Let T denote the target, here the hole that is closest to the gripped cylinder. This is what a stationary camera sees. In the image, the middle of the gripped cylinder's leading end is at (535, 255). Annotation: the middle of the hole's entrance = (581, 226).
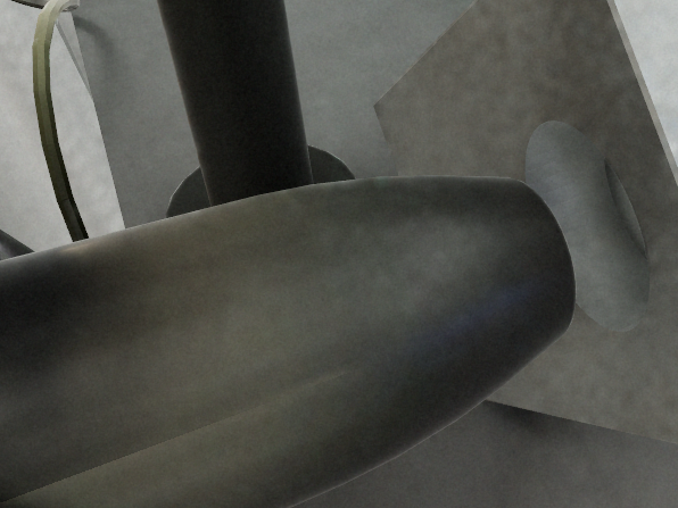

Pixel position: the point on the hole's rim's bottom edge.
(624, 331)
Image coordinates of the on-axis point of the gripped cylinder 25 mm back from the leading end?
(381, 308)
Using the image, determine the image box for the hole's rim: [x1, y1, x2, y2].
[525, 121, 649, 331]
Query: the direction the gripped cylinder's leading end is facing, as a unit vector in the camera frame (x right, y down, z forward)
[0.85, -0.22, 0.48]
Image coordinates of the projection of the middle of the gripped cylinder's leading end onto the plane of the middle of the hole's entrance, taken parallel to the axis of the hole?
(581, 236)
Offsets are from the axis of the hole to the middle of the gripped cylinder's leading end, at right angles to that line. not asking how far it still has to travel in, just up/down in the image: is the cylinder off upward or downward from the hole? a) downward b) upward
a
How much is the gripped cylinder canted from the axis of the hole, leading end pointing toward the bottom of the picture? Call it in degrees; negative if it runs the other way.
3
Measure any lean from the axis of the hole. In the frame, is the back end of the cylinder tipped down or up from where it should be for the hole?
up
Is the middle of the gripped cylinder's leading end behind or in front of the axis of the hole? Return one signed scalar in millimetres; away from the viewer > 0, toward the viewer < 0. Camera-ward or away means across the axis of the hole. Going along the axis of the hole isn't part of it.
1.5
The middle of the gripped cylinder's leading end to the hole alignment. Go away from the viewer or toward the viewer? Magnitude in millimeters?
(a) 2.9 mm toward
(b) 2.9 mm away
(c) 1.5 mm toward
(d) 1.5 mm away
c
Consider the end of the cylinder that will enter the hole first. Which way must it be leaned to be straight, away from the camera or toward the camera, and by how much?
Toward the camera, 4°
